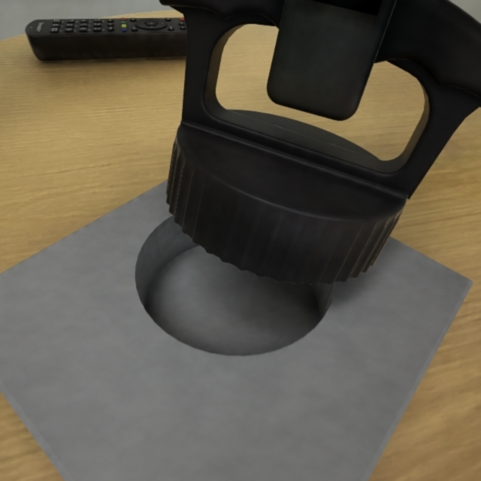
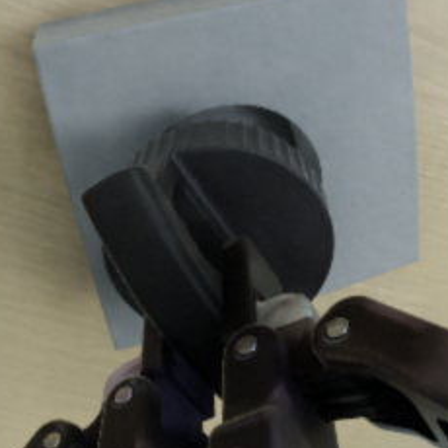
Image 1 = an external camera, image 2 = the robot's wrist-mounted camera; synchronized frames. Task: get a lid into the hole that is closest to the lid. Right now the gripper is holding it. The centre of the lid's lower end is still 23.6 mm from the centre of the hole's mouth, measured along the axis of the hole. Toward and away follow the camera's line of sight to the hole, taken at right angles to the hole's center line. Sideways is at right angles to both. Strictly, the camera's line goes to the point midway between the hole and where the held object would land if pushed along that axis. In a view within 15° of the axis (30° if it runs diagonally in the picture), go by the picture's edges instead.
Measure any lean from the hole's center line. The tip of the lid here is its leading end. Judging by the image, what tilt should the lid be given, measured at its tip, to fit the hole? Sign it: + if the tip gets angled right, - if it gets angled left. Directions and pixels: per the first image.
9°
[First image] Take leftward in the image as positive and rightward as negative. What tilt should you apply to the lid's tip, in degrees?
-9°
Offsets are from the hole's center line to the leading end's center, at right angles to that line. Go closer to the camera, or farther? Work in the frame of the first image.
Closer.
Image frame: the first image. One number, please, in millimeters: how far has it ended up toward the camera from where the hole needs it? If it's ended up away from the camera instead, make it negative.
-4.1 mm
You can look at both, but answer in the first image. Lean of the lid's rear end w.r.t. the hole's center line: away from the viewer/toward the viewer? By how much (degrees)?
11 deg away
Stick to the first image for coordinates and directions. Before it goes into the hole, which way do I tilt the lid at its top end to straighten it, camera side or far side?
Camera side
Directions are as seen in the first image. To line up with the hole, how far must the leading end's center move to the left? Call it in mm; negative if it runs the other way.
10.3
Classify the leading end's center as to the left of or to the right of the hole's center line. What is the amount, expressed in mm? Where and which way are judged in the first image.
10.3 mm right
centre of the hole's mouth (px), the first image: [236, 264]
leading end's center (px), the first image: [274, 211]
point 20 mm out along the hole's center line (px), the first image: [240, 224]
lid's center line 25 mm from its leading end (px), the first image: [298, 138]
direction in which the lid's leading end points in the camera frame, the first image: [-0.23, 0.79, 0.57]
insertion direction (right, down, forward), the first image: [-0.06, 0.69, 0.72]
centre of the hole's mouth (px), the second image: [229, 198]
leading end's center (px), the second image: [218, 219]
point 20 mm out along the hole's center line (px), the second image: [245, 223]
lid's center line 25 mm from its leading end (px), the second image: [217, 261]
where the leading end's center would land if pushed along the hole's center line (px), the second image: [202, 189]
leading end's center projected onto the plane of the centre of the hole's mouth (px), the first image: [265, 259]
